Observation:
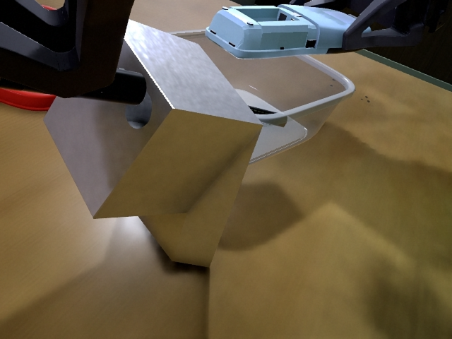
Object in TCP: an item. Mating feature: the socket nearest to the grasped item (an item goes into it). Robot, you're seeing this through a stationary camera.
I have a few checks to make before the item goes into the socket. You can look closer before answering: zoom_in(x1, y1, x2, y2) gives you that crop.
zoom_in(70, 30, 190, 150)
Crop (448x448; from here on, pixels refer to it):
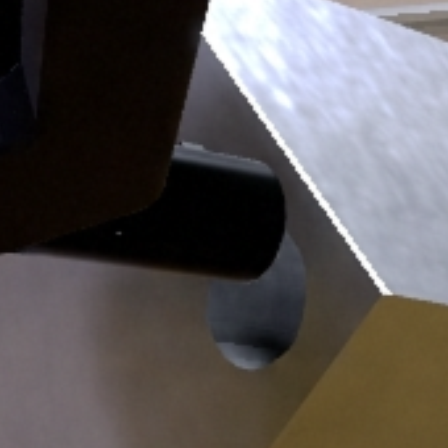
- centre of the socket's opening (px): (255, 295)
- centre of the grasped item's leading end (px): (266, 224)
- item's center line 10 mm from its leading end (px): (162, 208)
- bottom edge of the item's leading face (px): (258, 283)
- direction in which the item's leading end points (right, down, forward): [0.71, 0.01, 0.71]
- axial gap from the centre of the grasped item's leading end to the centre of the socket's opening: 0.0043 m
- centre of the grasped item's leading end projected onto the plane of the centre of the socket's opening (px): (304, 233)
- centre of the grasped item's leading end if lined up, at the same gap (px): (217, 288)
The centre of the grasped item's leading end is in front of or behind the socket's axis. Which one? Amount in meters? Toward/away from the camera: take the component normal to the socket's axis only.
in front, 0.0049 m
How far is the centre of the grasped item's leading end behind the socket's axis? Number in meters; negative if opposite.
-0.0049
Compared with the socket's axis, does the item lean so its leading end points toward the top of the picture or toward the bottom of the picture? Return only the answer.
up
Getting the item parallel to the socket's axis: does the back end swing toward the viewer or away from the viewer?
toward
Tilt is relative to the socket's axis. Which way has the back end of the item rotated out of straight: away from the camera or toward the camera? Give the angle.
Away from the camera, 6°
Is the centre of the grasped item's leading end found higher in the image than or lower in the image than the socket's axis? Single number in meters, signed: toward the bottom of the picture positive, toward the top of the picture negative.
-0.0061
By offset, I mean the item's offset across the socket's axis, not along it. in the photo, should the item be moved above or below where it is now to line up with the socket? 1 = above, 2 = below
2
